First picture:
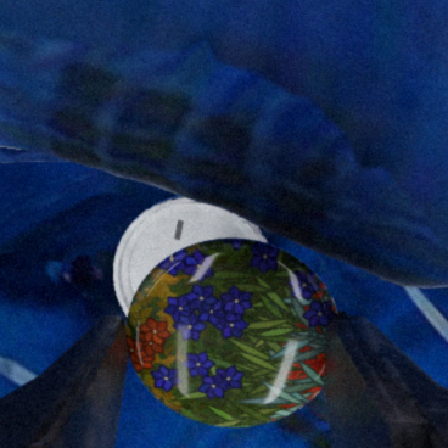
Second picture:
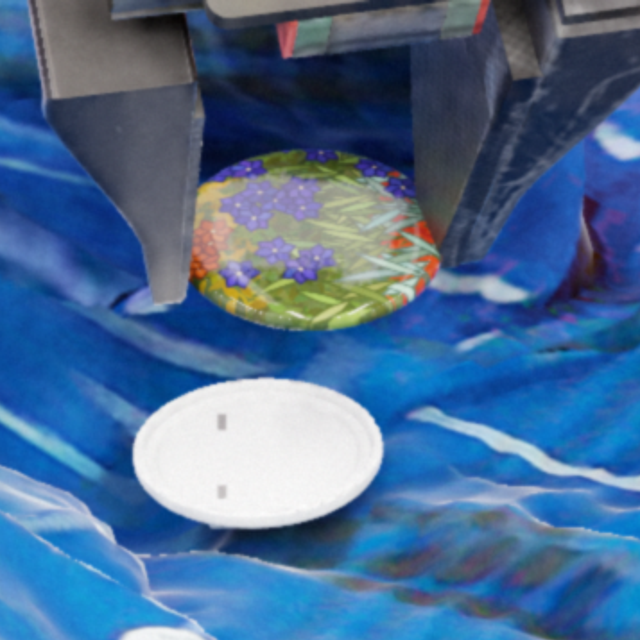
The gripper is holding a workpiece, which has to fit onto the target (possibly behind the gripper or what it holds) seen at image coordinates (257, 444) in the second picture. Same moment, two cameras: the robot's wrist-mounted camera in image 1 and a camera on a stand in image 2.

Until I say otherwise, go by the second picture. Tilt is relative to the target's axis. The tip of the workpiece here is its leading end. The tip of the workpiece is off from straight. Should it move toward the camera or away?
toward
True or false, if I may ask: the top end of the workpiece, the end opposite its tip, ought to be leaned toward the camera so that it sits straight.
False
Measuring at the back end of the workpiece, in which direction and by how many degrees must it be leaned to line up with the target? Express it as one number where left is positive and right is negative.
+2°
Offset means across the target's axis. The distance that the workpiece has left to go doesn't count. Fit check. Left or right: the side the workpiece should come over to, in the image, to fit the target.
Left
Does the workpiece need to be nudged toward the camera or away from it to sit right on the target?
Toward it
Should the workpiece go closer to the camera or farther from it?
Closer
